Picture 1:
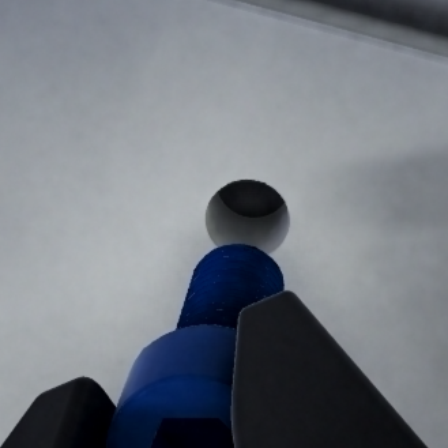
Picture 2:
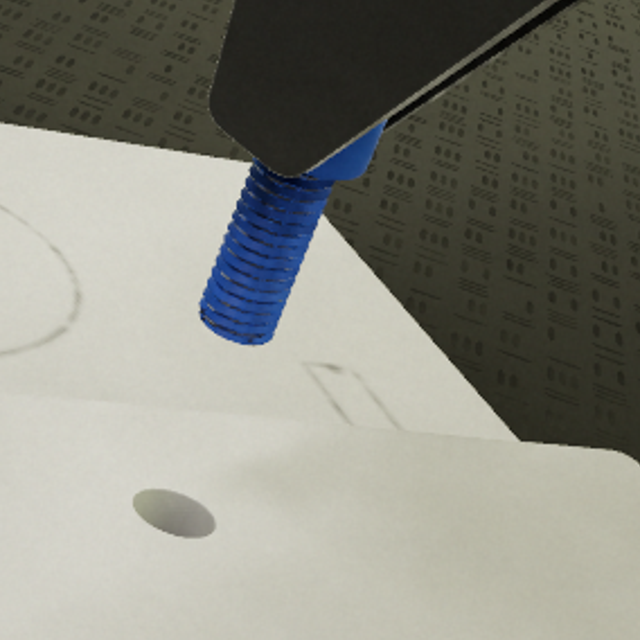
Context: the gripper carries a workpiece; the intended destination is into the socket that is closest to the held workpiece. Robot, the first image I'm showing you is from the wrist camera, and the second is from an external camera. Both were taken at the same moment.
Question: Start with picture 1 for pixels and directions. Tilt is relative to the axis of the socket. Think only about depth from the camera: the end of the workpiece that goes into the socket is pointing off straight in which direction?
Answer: Toward the camera
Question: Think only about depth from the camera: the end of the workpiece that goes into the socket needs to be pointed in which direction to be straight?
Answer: Away from the camera
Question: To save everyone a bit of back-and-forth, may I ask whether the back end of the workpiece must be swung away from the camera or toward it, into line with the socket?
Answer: Toward
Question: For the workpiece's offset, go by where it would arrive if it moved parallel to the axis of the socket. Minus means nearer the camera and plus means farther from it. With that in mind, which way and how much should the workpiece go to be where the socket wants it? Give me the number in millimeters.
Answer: +1.6 mm
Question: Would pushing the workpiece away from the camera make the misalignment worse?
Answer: No
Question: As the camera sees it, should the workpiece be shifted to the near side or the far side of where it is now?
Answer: the far side
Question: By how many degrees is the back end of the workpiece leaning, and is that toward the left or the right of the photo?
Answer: 2°, toward the left.
